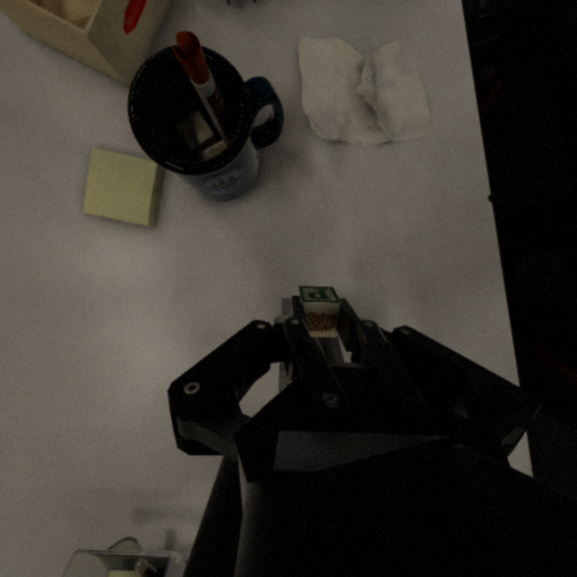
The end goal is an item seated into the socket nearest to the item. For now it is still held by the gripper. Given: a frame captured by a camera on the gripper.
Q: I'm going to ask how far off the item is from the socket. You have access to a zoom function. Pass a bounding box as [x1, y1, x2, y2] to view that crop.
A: [240, 280, 370, 410]
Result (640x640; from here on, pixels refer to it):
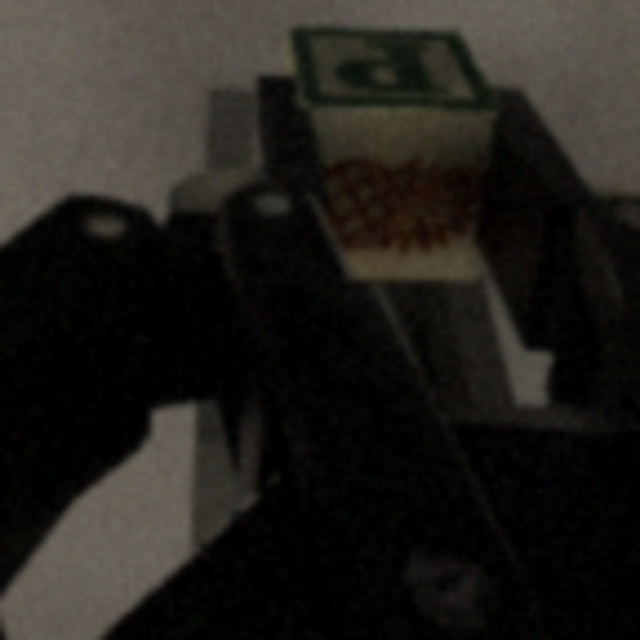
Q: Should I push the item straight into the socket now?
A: Not yet. Tilt the item's rear end 8 degrees closer to the camera, pivoting on its leading end. Then push it straight in.
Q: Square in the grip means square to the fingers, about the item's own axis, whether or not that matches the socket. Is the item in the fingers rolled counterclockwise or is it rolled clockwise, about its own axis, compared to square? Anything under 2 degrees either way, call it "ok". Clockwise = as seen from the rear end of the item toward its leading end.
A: ok
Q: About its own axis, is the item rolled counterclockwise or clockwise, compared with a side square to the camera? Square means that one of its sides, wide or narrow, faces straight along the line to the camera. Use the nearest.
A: Counterclockwise
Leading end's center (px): [369, 229]
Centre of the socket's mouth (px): [358, 326]
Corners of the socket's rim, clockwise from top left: [259, 257], [440, 263], [473, 406], [263, 400]
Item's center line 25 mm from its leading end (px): [384, 91]
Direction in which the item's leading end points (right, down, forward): [-0.05, 0.92, 0.39]
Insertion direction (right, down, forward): [-0.05, 0.86, 0.51]
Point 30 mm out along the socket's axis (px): [378, 188]
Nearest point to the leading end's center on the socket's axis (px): [371, 233]
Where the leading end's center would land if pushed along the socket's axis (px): [356, 322]
